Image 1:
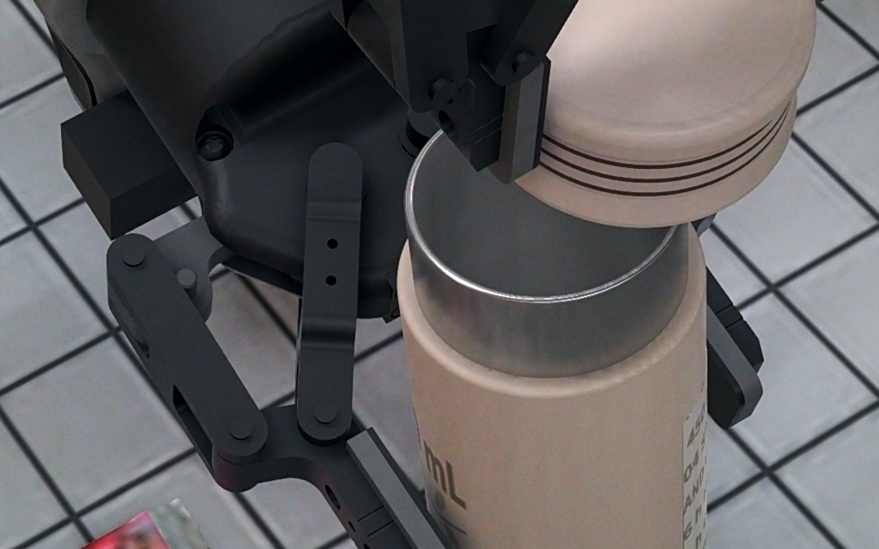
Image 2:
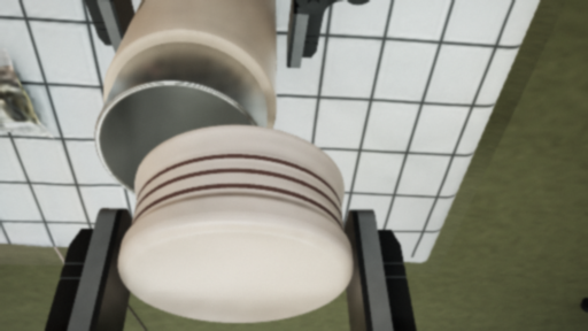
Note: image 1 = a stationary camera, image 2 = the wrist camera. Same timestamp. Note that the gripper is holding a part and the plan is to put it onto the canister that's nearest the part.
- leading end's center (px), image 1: (632,91)
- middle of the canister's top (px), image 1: (545,191)
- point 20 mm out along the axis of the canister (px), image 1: (540,123)
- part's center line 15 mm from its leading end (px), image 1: (639,45)
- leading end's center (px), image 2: (241,193)
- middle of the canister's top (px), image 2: (182,153)
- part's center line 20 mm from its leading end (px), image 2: (239,250)
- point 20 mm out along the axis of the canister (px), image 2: (172,195)
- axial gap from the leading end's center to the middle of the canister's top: 17 mm
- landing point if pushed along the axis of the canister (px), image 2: (244,158)
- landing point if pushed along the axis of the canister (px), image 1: (633,148)
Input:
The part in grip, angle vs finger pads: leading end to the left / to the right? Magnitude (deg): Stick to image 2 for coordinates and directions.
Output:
0 degrees
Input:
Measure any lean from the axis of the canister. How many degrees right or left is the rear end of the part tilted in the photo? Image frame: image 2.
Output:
2° right.
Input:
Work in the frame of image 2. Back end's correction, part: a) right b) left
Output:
b
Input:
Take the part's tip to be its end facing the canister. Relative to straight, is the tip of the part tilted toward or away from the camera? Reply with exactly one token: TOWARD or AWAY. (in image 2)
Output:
TOWARD
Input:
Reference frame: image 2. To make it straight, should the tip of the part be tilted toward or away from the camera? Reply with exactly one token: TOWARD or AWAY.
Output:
AWAY
